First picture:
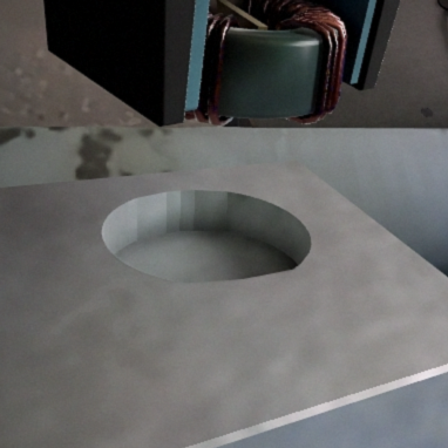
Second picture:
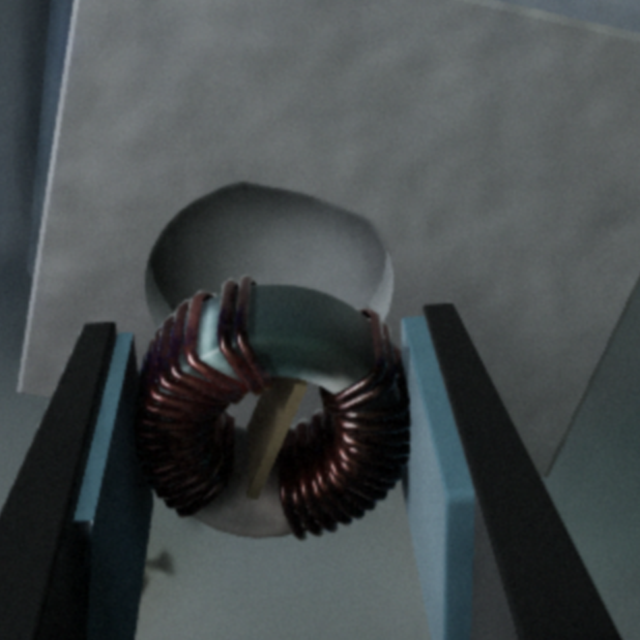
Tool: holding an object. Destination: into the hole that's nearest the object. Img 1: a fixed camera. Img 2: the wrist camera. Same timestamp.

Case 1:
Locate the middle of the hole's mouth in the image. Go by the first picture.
x=210, y=232
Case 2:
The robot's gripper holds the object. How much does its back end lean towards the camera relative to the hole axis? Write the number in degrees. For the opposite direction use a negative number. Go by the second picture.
-1
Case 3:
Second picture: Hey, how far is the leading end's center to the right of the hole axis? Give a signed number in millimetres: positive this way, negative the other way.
0
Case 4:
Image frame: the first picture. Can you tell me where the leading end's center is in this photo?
x=235, y=101
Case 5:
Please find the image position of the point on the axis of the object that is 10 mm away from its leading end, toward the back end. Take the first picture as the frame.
x=238, y=44
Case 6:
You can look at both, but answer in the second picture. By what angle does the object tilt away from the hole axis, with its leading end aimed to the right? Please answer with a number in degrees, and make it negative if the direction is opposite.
0
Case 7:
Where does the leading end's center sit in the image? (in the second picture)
x=272, y=370
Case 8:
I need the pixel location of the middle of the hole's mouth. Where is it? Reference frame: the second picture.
x=269, y=288
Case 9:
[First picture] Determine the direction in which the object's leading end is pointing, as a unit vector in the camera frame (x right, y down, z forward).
[-0.15, 0.86, 0.50]
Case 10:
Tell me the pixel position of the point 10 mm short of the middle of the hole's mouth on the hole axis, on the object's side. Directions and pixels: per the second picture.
x=270, y=323
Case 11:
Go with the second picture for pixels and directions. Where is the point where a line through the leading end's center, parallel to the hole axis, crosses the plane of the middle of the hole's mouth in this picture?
x=270, y=261
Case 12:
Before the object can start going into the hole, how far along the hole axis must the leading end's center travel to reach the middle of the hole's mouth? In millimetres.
29 mm
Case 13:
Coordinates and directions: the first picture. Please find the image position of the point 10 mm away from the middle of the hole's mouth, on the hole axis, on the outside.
x=212, y=187
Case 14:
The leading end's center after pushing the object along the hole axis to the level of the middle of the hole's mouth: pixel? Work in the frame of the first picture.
x=226, y=243
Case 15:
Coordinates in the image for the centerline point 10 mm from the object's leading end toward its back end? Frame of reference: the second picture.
x=274, y=417
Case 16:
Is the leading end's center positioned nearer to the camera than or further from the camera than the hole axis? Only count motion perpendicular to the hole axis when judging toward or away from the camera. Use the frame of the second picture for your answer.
Nearer
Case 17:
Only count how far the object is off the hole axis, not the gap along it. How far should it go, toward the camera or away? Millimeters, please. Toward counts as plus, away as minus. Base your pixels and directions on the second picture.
-5 mm
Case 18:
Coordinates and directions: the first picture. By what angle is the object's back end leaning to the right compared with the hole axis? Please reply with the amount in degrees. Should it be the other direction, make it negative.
-1
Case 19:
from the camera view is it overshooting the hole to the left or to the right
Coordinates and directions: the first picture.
to the right
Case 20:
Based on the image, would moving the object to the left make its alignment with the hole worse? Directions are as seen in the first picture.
No
